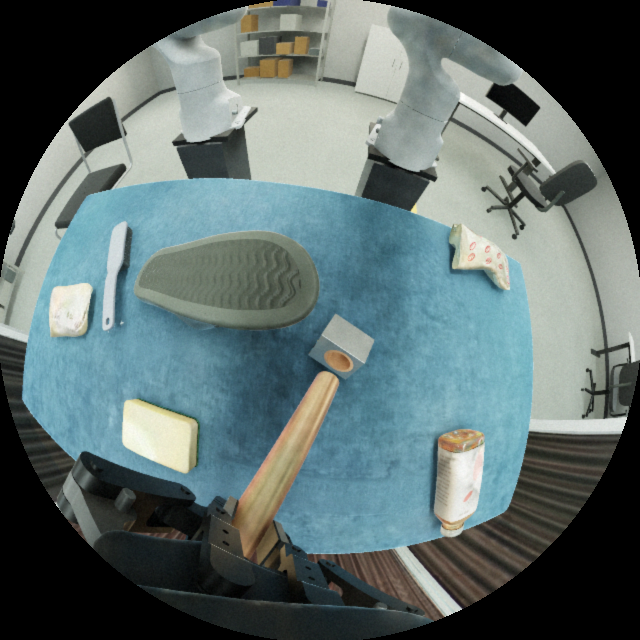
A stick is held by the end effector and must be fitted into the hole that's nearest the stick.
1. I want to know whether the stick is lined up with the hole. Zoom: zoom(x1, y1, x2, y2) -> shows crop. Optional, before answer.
zoom(250, 330, 390, 470)
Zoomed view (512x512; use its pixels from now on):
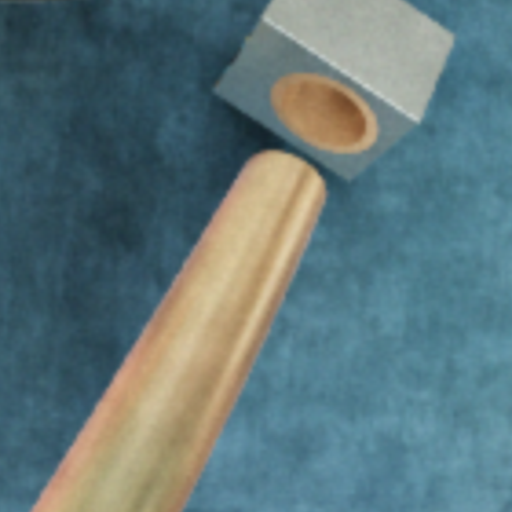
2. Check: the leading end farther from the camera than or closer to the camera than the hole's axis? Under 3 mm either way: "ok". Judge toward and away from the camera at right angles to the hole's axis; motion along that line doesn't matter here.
closer
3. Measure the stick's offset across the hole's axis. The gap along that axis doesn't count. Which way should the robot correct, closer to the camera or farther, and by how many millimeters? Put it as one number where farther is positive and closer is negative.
+5 mm
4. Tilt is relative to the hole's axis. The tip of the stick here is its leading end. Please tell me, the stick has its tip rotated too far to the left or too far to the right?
Too far to the left.
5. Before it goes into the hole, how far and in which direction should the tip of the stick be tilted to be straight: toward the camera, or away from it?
12° toward the camera
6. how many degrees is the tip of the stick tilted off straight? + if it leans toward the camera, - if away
-12°
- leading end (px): (285, 183)
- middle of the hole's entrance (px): (323, 114)
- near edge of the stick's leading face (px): (299, 156)
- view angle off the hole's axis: 54°
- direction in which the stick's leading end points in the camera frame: [0.36, -0.46, 0.81]
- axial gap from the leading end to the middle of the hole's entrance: 29 mm
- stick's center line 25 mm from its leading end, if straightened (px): (242, 258)
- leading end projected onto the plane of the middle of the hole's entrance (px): (327, 106)
